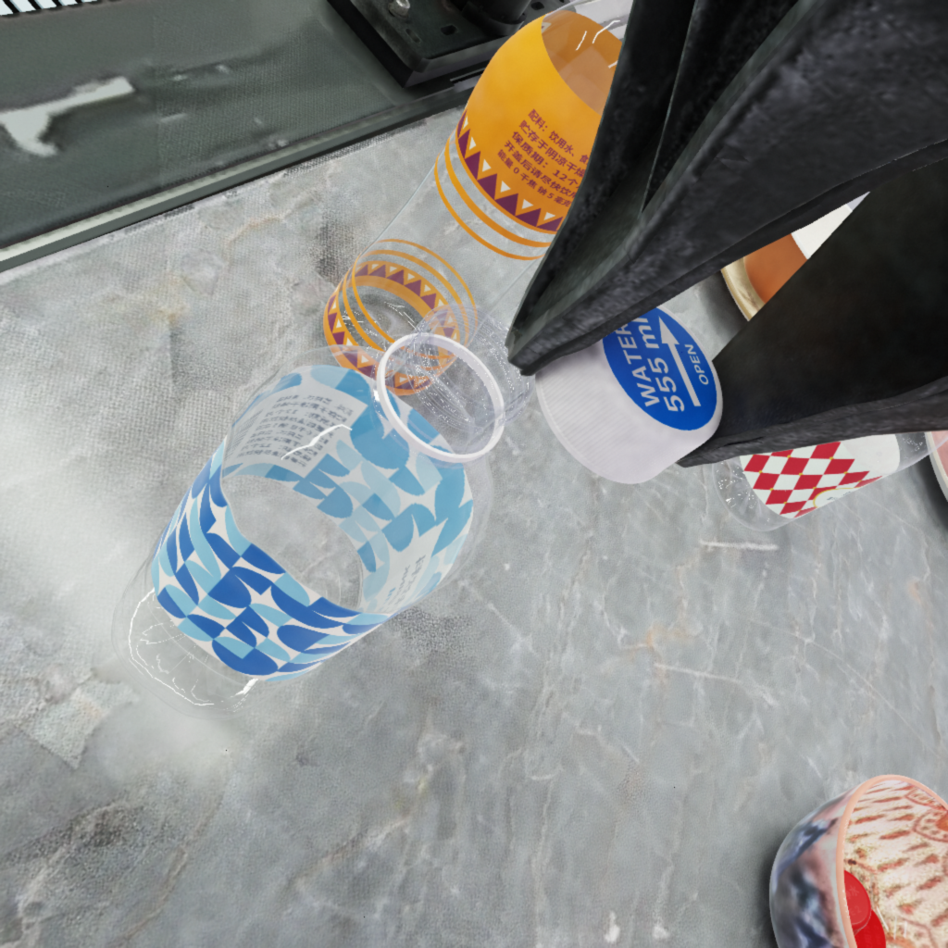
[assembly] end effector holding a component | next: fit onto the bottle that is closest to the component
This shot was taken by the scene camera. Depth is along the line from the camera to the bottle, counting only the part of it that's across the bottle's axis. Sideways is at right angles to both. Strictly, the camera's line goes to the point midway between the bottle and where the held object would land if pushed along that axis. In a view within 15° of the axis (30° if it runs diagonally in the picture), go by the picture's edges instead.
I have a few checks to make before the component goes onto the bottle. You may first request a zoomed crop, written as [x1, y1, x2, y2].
[260, 50, 820, 610]
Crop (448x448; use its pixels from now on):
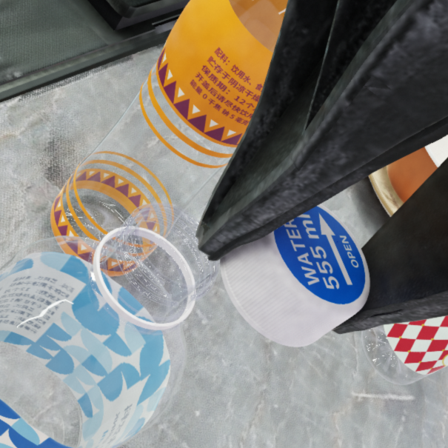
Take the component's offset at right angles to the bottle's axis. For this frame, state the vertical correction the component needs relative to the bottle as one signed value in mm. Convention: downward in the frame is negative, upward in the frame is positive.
+21.6 mm
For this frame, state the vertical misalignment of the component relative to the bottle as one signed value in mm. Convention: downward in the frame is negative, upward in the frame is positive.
-21.6 mm
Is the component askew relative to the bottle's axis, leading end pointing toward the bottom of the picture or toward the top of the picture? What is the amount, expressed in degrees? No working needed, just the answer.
0 degrees
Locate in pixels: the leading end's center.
(275, 285)
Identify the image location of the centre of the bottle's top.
(177, 246)
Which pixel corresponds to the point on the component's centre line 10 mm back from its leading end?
(305, 262)
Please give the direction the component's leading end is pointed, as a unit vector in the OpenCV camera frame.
[-0.52, 0.42, 0.74]
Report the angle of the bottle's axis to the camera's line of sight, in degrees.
48 degrees
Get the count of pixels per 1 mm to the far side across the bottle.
2.8
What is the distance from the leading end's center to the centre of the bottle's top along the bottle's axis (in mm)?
16.9 mm
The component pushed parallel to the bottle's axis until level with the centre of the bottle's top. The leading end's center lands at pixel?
(230, 319)
